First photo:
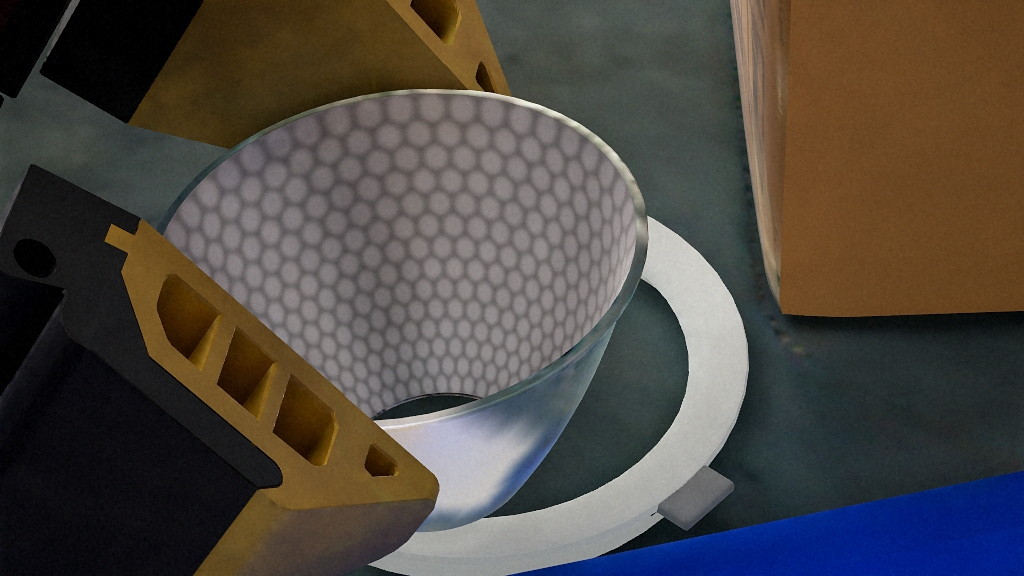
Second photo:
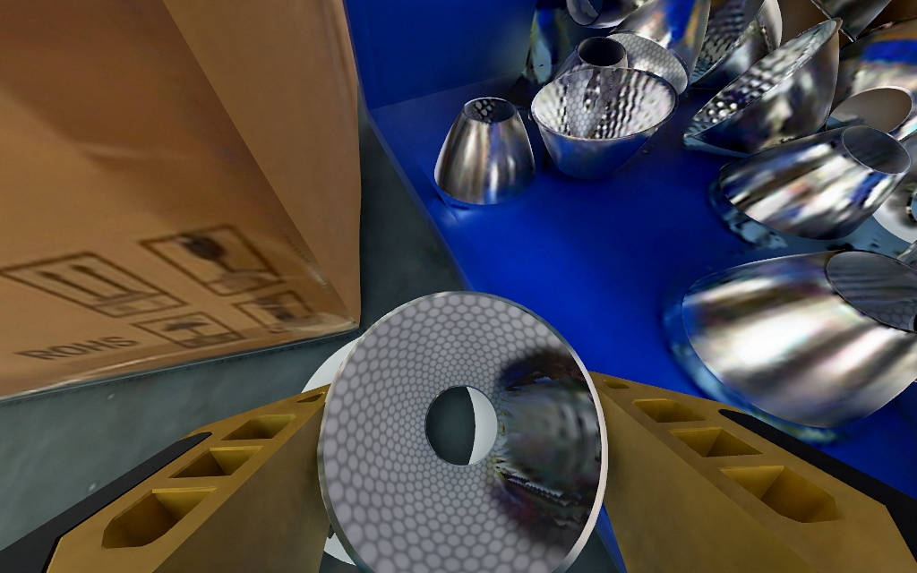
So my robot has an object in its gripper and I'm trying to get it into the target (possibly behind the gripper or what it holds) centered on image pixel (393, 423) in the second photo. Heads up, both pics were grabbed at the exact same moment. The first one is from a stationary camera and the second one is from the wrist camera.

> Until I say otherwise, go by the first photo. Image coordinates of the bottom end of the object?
[434, 459]

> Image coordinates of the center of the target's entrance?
[478, 354]

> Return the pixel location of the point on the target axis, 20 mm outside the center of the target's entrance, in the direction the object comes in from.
[472, 267]

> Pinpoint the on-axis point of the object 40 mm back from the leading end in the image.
[398, 273]

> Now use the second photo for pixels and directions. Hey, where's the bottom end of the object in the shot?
[461, 423]

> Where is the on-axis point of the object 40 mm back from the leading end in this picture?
[461, 417]

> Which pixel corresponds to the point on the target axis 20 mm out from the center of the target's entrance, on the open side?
[382, 415]

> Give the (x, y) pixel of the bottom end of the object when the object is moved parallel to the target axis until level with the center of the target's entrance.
[461, 425]

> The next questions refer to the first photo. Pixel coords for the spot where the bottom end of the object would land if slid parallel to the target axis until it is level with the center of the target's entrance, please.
[436, 480]

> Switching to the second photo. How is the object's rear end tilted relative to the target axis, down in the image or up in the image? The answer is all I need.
down

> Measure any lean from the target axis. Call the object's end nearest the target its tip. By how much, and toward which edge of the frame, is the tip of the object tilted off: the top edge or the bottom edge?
5° toward the top edge

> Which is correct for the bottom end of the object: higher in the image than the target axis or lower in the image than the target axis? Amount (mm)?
lower, 0.8 mm

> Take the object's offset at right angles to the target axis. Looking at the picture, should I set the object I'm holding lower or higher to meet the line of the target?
higher

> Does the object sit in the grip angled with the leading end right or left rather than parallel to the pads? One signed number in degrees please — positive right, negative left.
-1

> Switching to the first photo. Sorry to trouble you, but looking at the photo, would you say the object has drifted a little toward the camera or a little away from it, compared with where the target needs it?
toward
